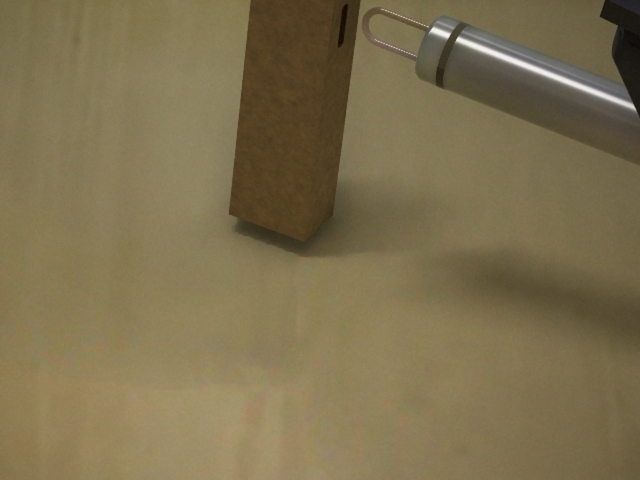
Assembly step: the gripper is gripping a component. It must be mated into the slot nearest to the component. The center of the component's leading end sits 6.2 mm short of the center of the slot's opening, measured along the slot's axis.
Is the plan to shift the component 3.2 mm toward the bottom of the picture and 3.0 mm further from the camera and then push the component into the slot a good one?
No. Swing the component's back end 3 degrees toward the top of the picture and 3 degrees nearer to the camera, pivoting on its leading end. Then make that move, and slide it straight in.
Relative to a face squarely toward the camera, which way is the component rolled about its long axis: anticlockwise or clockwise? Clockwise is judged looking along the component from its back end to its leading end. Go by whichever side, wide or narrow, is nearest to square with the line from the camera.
anticlockwise
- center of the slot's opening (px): (342, 25)
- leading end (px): (362, 19)
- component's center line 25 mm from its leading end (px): (442, 51)
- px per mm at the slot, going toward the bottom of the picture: 3.6
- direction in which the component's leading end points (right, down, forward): [-0.88, -0.37, 0.29]
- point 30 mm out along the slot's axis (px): (439, 57)
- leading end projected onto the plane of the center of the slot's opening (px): (342, 13)
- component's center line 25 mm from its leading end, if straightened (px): (443, 45)
